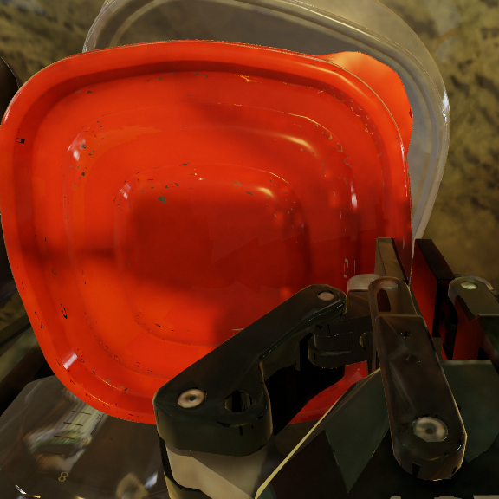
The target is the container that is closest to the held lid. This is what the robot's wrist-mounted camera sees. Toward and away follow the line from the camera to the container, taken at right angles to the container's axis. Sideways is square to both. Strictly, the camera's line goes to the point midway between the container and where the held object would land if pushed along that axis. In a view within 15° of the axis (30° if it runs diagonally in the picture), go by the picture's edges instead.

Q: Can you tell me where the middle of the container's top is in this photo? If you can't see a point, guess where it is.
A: (254, 195)

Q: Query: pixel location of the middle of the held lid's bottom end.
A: (224, 250)

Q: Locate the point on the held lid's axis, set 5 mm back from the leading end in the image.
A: (221, 254)

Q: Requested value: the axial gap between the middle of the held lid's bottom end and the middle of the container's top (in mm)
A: 18.7

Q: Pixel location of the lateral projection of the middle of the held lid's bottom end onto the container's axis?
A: (247, 209)

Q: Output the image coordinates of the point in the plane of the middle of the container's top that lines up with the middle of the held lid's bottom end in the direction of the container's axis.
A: (233, 233)

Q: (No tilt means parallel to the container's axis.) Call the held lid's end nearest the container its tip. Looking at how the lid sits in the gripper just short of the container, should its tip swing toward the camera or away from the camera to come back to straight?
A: Its tip should swing 6° toward the camera.

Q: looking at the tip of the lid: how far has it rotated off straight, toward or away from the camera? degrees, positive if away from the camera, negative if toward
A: +6°

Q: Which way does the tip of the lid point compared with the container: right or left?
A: Right

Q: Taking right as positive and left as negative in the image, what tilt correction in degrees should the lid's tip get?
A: -3°

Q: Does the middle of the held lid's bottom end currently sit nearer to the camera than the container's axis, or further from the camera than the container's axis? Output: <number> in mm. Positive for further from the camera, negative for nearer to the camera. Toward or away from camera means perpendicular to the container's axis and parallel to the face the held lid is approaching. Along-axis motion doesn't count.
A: +20.5

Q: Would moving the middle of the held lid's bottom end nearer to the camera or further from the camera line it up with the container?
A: Nearer

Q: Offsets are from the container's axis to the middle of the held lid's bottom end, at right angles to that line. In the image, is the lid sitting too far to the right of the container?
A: No

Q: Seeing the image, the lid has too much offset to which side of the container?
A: The left
